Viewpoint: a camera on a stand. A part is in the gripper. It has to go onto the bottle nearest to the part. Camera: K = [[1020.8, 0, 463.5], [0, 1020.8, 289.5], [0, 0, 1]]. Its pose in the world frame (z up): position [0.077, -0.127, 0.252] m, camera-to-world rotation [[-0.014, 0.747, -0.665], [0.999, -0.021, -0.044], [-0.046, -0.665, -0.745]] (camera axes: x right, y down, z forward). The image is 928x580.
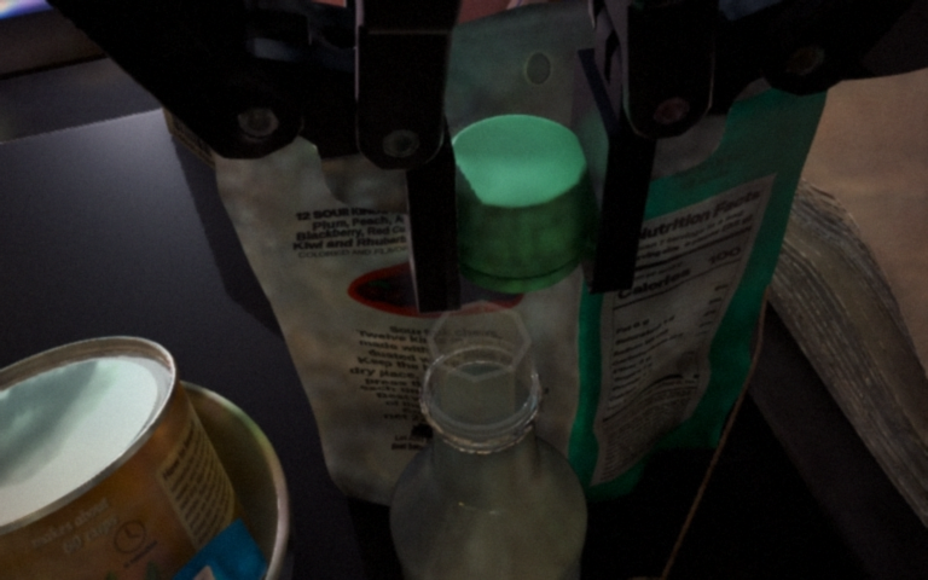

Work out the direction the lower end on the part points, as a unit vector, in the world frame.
[0.02, -0.01, -1.00]
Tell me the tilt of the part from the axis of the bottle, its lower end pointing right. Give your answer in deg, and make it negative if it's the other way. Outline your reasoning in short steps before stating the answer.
Lower end at [515, 241]
10 mm back along its center line: [515, 199]
If it were straight, that would be at [514, 200]
The difference has a component of 0.3 px right
At about 5.92 px/mm, that's 0.3 / 5.92 = 0.1 mm
Its top leans asin(0.1 / 10) = 1° that way, so its lower end points left
Answer: -1
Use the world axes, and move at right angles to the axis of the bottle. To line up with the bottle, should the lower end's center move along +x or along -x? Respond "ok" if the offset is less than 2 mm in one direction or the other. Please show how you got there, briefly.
Move right ≈ -7.5 mm, along [-0.02, 1.00, 0.00]
Move to the far side ≈ 0.8 mm, along [-1.00, -0.02, 0.00]
x: -7.5 × -0.02 + 0.8 × -1.0 = -0.6 mm
Answer: ok
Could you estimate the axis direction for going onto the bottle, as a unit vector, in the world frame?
[0.00, 0.00, -1.00]
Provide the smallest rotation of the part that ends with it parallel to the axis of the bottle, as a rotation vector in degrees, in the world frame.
[0, 1, 0]
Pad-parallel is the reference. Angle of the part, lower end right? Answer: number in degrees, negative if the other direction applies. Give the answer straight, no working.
0
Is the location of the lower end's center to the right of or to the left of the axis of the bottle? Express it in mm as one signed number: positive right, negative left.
7.5
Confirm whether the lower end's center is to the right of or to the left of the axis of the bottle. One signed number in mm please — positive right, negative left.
7.5
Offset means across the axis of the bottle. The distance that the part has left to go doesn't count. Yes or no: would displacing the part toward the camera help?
No
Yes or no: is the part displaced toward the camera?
Yes
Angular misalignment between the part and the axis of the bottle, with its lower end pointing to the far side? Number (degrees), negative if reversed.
-1
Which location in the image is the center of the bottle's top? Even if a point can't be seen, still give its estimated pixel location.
[478, 339]
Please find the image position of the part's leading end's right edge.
[586, 239]
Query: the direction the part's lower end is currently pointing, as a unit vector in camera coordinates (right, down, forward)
[0.04, 0.68, 0.73]
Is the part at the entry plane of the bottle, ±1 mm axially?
no
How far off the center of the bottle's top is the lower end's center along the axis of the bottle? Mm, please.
28.0 mm
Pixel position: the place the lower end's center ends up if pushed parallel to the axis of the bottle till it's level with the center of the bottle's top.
[516, 341]
